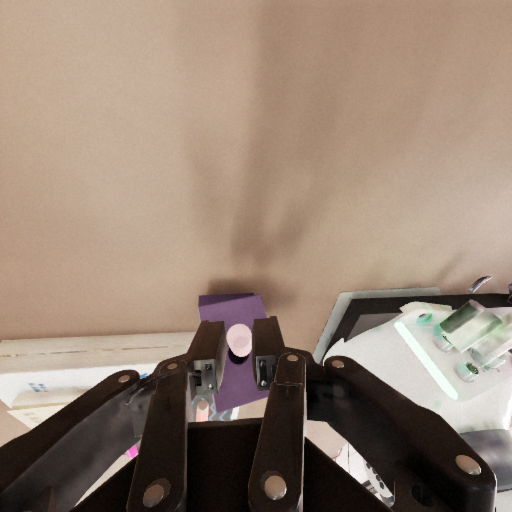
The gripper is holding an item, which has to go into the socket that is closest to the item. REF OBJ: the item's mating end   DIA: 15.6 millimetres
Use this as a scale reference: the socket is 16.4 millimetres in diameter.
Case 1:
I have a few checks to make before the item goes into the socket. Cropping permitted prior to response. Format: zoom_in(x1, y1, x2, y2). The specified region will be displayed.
zoom_in(180, 300, 280, 400)
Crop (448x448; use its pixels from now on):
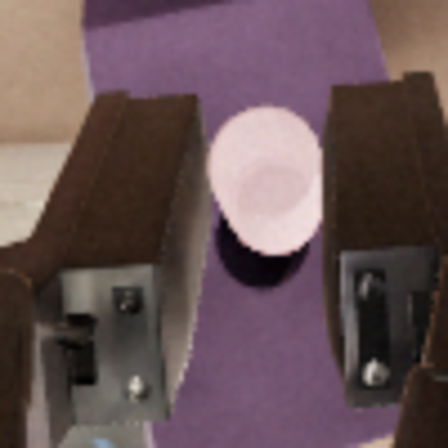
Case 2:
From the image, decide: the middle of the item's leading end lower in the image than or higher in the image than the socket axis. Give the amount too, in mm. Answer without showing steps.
higher, 3.1 mm
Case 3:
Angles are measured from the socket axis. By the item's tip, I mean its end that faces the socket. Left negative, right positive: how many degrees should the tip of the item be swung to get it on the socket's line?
-12°
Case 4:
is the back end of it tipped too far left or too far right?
left
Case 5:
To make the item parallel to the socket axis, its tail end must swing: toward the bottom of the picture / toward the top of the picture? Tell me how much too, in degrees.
down, 2°
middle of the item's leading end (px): (275, 203)
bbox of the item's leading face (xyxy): [227, 154, 323, 254]
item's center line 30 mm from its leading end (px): (265, 165)
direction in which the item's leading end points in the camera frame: [0.00, 0.48, 0.88]
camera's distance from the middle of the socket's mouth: 21.5 cm
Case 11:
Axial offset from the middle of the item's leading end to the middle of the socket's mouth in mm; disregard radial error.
Unclear from nearly end-on: about 8 to 30 mm. A side view would help.
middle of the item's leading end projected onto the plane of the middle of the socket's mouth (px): (257, 219)
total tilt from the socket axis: 12°
